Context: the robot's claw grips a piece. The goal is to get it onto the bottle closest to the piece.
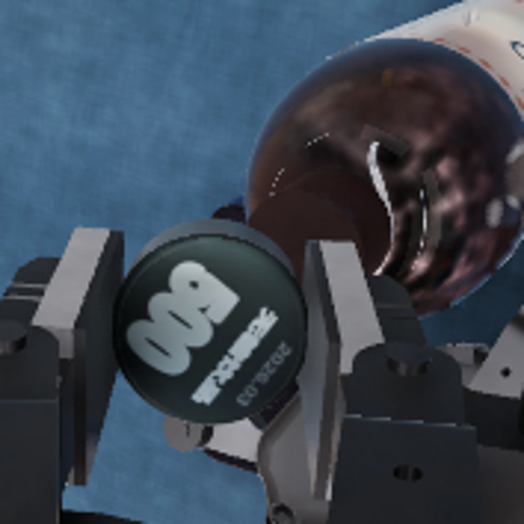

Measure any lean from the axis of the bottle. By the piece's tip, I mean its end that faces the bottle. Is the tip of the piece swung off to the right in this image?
No.

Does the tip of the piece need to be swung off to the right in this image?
Yes.

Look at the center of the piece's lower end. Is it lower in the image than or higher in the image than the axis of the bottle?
Higher

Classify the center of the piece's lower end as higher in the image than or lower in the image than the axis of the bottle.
Higher

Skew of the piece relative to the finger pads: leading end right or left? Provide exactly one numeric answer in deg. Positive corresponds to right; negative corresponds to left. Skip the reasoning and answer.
0

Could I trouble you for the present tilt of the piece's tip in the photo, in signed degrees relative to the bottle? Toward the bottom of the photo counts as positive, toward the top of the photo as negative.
+8°

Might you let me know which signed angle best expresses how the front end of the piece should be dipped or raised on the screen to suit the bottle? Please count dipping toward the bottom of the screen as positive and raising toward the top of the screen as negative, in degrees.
-8°
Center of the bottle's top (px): [302, 253]
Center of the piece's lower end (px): [211, 307]
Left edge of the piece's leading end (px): [120, 301]
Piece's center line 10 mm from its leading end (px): [210, 323]
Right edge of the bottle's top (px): [364, 261]
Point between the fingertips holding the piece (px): [210, 314]
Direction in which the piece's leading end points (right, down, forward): [-0.03, 0.00, 1.00]
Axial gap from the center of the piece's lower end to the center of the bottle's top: 37.4 mm
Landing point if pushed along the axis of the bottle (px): [304, 239]
